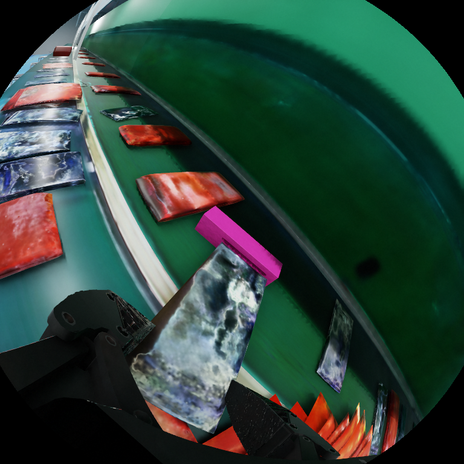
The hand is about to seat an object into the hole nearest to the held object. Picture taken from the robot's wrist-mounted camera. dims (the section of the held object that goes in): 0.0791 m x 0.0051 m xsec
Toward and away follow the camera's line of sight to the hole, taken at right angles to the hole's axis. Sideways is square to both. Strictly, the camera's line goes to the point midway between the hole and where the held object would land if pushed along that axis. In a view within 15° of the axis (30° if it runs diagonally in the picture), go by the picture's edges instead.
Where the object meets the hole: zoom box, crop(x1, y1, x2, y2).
crop(90, 184, 370, 464)
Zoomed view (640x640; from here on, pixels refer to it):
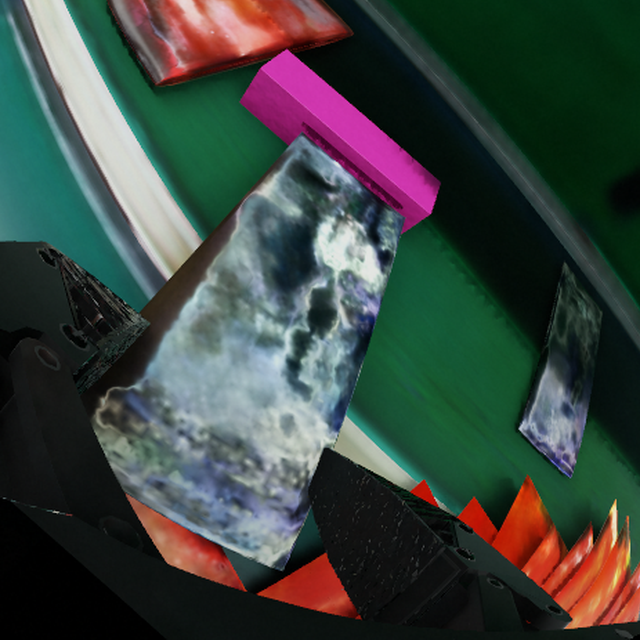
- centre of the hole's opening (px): (352, 167)
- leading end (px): (353, 176)
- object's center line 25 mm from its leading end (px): (342, 199)
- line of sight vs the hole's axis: 41°
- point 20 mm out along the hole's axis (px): (339, 187)
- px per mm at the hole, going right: 1.7
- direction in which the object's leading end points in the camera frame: [0.30, -0.34, 0.89]
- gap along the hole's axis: 9 mm
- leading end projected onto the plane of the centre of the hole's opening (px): (358, 168)
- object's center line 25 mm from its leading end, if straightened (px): (337, 203)

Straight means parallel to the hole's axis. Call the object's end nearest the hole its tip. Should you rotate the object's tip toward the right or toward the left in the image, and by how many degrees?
Toward the right, 2°

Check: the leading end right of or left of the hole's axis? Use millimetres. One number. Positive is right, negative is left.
+4

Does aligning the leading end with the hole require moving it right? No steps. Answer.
no

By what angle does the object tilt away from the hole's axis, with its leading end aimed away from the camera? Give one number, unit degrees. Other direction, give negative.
+9

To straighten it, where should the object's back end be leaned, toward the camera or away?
It should be leaned away from the camera.
